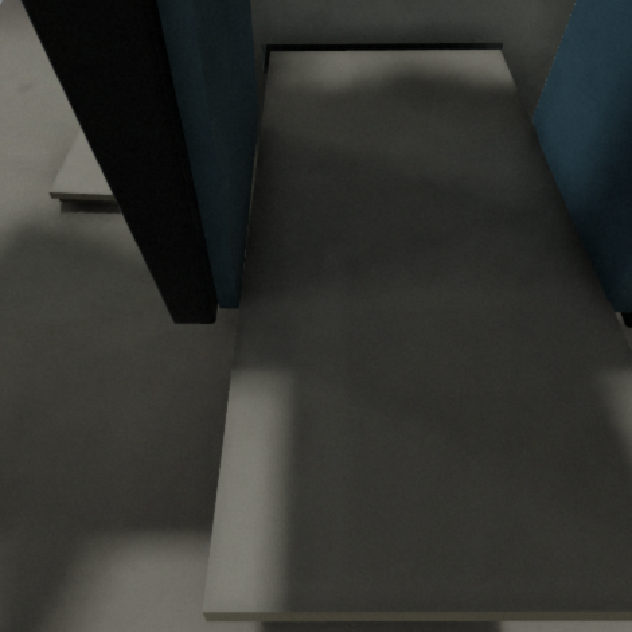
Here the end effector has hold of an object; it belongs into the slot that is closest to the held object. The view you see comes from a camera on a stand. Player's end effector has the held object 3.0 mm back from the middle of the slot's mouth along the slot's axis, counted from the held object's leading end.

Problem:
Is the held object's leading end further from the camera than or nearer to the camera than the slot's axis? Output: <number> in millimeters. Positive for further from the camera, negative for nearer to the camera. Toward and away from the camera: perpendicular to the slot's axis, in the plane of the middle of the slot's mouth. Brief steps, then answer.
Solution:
Leading end at (384, 56), slot at (381, 58)
Gap along the axis ≈ 3.0 mm
Pushed straight in, it lands at (382, 48)
Its miss has a component of 9.7 px nearer to the camera
Scale that way ≈ 5.43 px/mm
Offset = 9.7 / 5.43 = 1.8 mm
So: -1.8
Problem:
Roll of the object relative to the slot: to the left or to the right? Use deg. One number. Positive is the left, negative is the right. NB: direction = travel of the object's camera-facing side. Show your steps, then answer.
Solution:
Across its leading end, its midline runs from (270, 57) to (498, 56)
Matched to the slot, that would run from (270, 57) to (498, 56)
So it's rolled about 0°
So: 0
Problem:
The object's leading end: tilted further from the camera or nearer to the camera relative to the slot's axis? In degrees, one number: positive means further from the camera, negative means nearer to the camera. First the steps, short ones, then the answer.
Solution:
Leading end at (384, 56)
50 mm back along its center line: (427, 333)
If it were straight, that would be at (437, 318)
The difference has a component of 13.8 px further from the camera
At about 6.53 px/mm, that's 13.8 / 6.53 = 2.1 mm
Its rear end leans asin(2.1 / 50) = 2° that way, so its leading end points nearer to the camera
So: -2
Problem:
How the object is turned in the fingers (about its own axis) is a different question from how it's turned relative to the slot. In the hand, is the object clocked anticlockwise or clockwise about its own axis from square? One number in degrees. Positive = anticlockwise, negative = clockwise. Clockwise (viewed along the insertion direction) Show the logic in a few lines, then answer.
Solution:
Across its leading end, its midline runs from (270, 57) to (498, 56)
Square in the fingers, that would run from (270, 55) to (498, 58)
So it's rolled about 2° anticlockwise
So: 2
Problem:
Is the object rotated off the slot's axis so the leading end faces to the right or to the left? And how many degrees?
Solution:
right, 1°
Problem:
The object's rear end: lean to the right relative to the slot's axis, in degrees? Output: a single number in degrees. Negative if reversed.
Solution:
-1
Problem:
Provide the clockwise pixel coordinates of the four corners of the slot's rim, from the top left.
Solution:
(261, 44), (503, 42), (497, 71), (263, 73)
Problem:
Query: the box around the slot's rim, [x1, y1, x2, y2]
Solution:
[261, 42, 503, 73]
